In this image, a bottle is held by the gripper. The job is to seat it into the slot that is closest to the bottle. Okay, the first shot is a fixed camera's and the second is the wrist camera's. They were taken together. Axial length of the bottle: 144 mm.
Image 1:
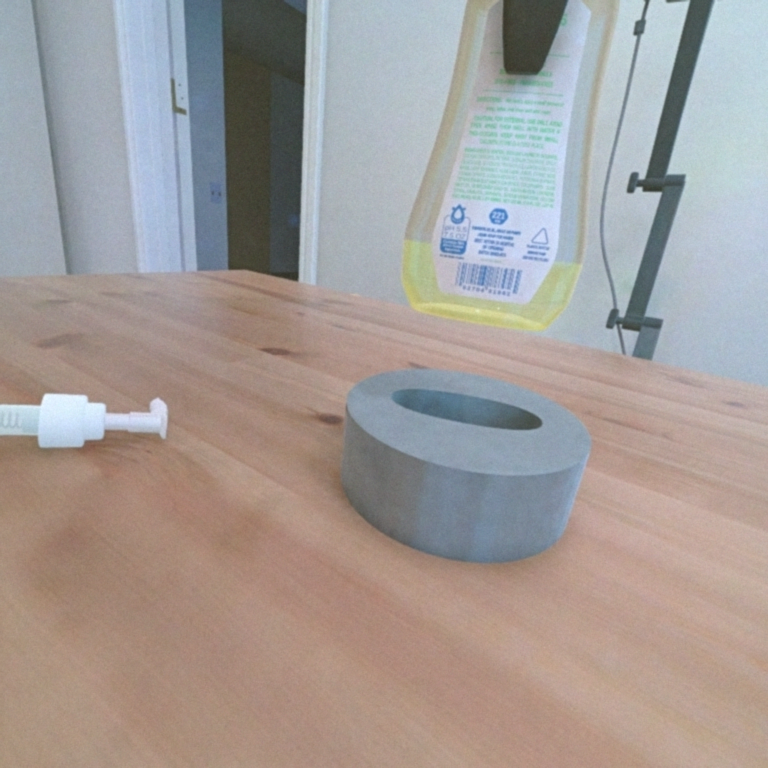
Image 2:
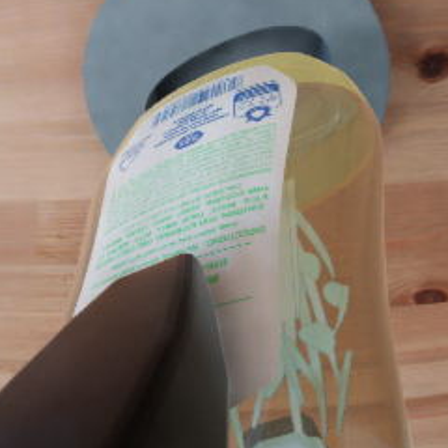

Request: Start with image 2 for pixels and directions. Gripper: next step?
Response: Shift the bottle 0.7 mm to the right and 6.6 mm away from the viewer. Then slide it straight in.
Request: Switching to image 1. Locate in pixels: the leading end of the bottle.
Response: (477, 316)
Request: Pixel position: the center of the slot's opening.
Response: (464, 407)
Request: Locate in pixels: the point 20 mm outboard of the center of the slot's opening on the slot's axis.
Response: (471, 371)
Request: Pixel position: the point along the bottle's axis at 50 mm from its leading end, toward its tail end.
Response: (500, 199)
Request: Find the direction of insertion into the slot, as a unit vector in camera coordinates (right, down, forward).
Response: [-0.11, 0.93, 0.35]
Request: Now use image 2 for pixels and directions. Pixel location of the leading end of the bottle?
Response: (232, 125)
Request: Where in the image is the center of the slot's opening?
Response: (236, 88)
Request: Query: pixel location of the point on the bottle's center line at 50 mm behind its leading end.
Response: (226, 225)
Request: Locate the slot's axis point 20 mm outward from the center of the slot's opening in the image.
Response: (235, 108)
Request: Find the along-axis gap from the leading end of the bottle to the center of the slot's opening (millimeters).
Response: 48.6 mm
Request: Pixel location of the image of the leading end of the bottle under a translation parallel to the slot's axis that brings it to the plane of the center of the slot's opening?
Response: (234, 72)
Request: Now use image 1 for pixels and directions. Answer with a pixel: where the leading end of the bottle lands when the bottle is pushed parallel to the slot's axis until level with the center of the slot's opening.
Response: (459, 411)
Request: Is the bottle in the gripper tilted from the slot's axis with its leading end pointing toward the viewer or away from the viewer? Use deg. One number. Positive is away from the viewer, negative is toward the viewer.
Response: 0
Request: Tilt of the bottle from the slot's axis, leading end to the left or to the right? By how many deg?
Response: Left, 1°
